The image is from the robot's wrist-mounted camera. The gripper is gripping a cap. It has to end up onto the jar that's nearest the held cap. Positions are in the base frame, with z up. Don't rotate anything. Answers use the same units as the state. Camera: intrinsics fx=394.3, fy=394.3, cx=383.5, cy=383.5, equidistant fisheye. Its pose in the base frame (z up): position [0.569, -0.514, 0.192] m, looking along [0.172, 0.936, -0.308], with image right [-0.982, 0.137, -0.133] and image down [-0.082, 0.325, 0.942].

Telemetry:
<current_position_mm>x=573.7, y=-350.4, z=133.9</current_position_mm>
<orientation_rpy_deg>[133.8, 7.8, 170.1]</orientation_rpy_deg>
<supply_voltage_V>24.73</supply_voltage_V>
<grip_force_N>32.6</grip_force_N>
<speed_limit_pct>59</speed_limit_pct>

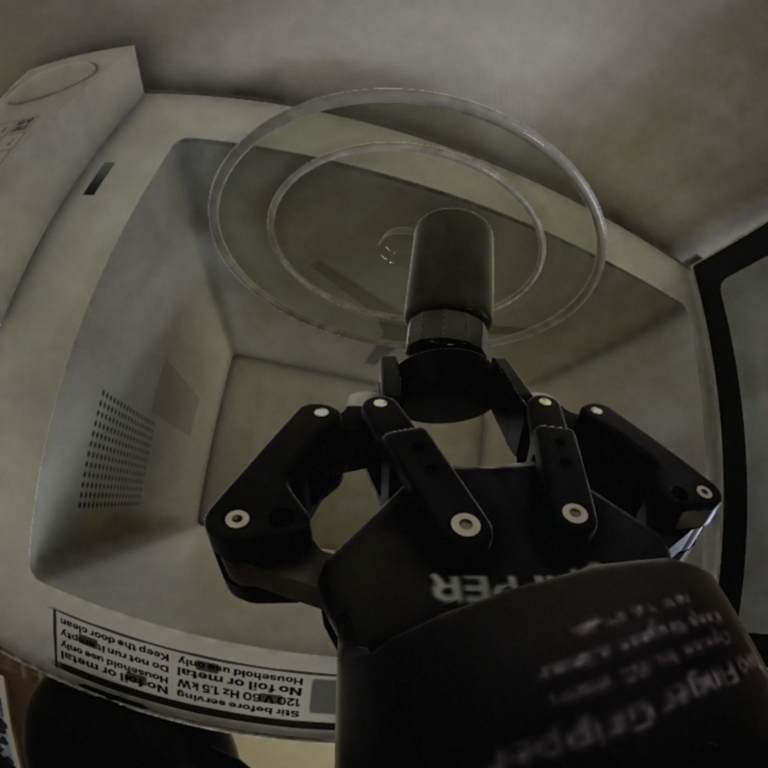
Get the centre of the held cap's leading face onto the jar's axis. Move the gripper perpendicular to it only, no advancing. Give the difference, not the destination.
x=-0.4, y=3.9, z=0.0
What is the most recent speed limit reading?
59%
